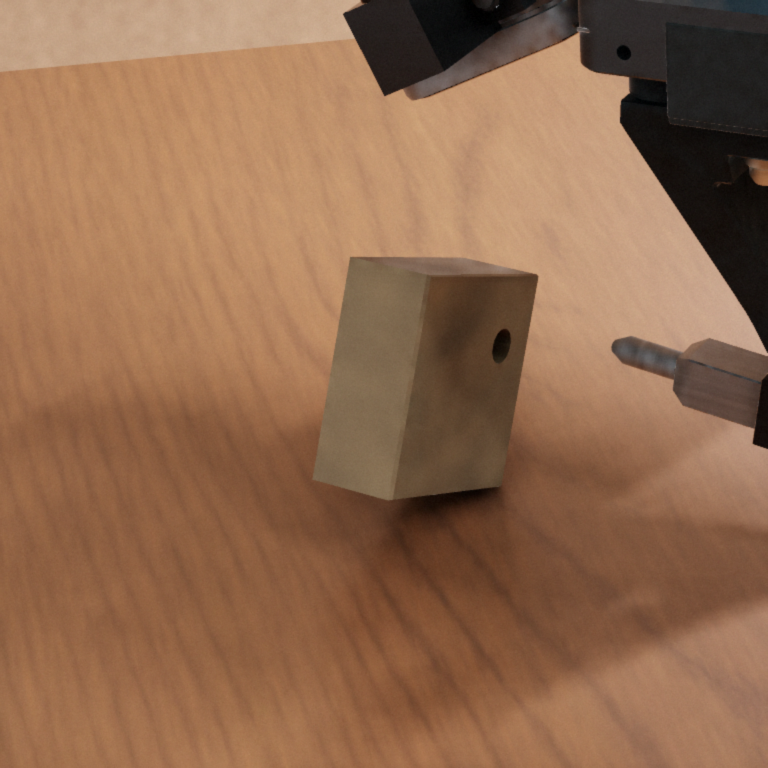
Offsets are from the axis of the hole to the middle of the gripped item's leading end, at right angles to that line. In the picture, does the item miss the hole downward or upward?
It misses upward in the picture.
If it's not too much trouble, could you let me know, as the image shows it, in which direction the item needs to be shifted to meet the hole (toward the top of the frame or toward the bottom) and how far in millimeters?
Toward the bottom of the frame, 5 mm
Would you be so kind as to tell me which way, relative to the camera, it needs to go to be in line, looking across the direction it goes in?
Toward the camera
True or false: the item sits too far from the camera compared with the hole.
True
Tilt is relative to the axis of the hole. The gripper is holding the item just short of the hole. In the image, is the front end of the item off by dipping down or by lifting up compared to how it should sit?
up
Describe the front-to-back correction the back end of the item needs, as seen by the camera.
Leaning toward the camera
